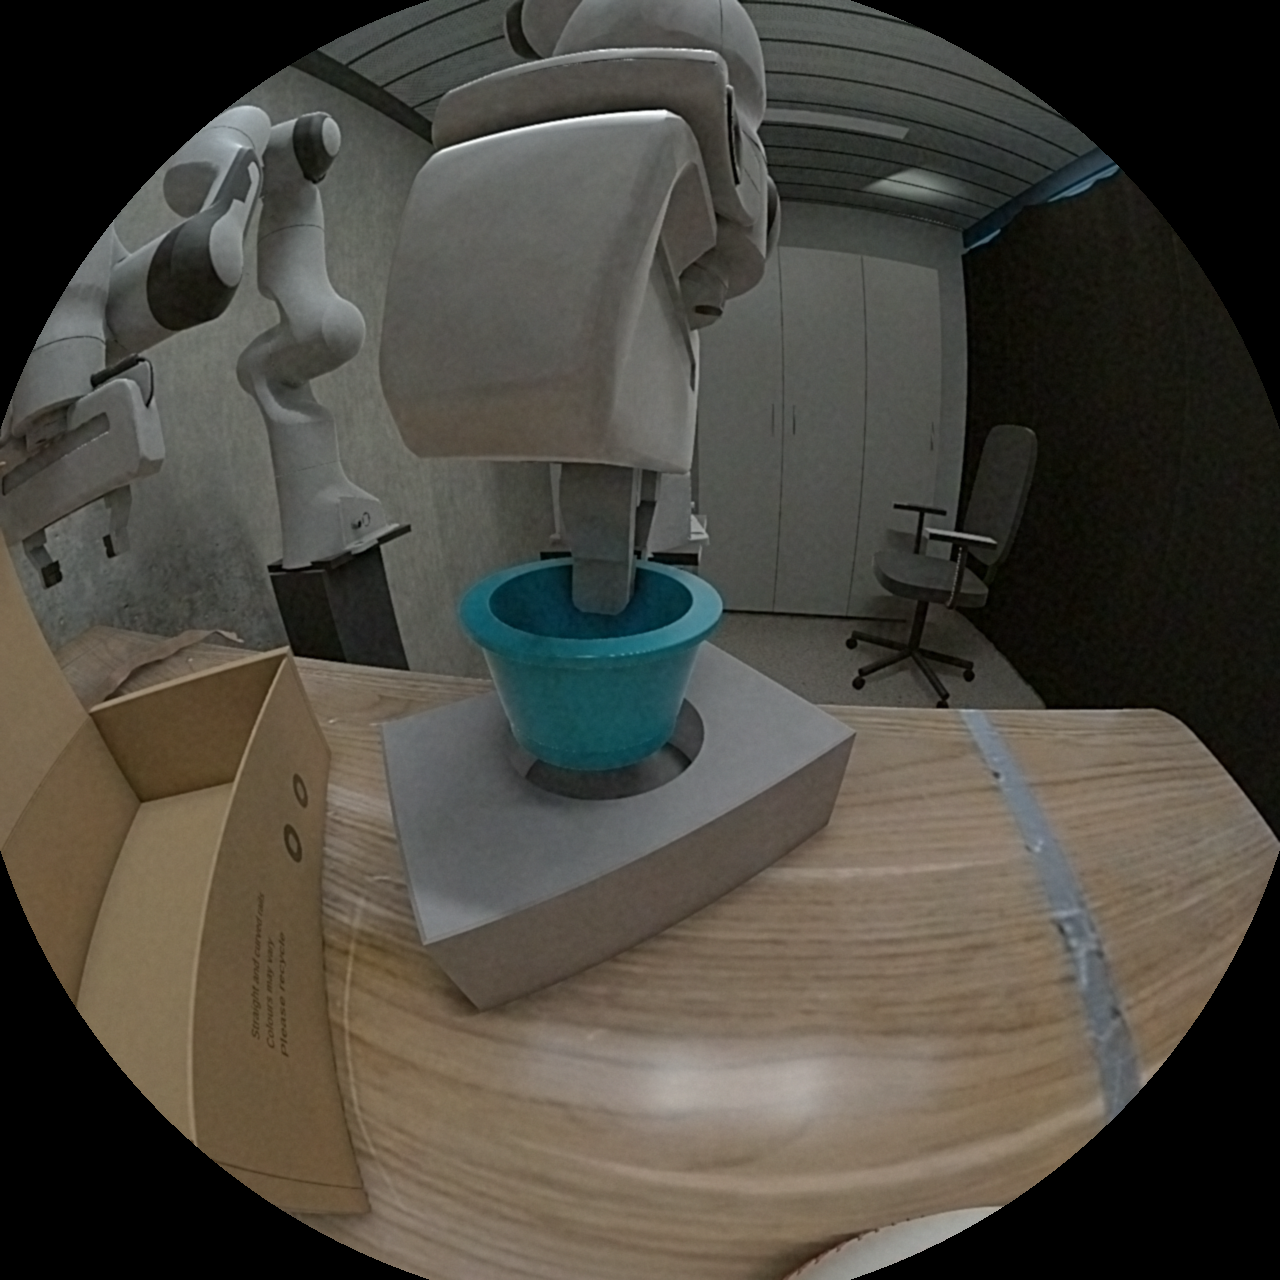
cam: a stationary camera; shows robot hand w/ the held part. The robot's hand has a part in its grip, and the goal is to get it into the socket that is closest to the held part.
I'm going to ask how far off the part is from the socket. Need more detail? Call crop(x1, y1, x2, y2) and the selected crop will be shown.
crop(360, 480, 780, 900)
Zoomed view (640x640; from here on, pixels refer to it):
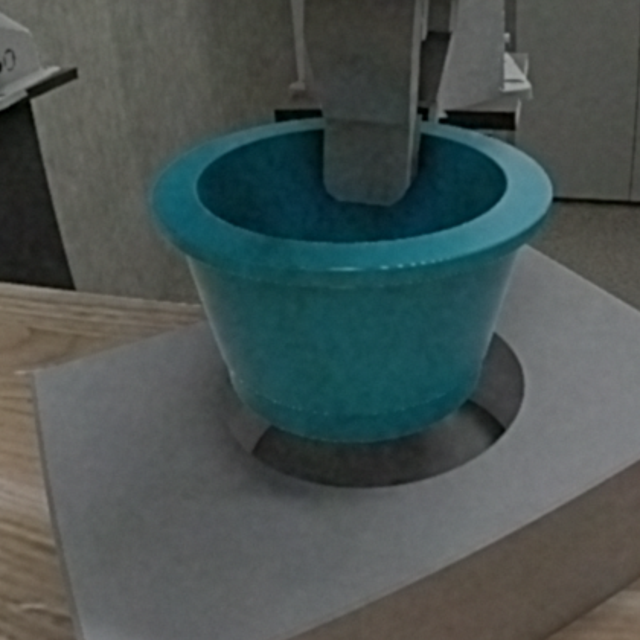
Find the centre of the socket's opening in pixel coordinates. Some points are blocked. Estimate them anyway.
(372, 379)
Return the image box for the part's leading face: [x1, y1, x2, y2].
[230, 293, 479, 442]
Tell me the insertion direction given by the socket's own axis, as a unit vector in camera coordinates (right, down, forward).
[0.03, 0.90, 0.44]
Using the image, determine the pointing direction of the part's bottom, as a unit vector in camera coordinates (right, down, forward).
[-0.03, 0.89, 0.45]
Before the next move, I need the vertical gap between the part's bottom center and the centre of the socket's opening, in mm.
3.2 mm
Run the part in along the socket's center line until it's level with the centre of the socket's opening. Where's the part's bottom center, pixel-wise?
(356, 369)
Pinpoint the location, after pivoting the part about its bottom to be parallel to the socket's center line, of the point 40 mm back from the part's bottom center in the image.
(338, 185)
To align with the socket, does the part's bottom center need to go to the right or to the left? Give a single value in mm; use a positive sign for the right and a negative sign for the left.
3.3
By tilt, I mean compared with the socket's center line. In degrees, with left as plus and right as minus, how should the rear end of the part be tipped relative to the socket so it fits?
+4°
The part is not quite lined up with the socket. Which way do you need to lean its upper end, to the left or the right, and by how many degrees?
To the left, 4°
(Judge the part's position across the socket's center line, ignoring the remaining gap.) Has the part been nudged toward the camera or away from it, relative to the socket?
Away from it
